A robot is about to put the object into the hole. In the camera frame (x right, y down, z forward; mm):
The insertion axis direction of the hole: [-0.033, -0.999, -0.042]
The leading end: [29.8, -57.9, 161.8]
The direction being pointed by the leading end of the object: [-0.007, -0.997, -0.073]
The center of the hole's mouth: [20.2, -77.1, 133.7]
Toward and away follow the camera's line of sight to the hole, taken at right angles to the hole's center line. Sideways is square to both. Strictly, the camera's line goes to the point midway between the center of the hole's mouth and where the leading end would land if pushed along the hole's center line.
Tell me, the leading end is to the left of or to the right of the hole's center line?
Right

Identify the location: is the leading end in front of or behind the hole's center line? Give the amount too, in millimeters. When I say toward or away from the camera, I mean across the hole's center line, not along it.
28 mm behind

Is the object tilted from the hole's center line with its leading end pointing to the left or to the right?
Right

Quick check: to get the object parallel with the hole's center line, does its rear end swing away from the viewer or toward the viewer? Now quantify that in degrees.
2 degrees toward
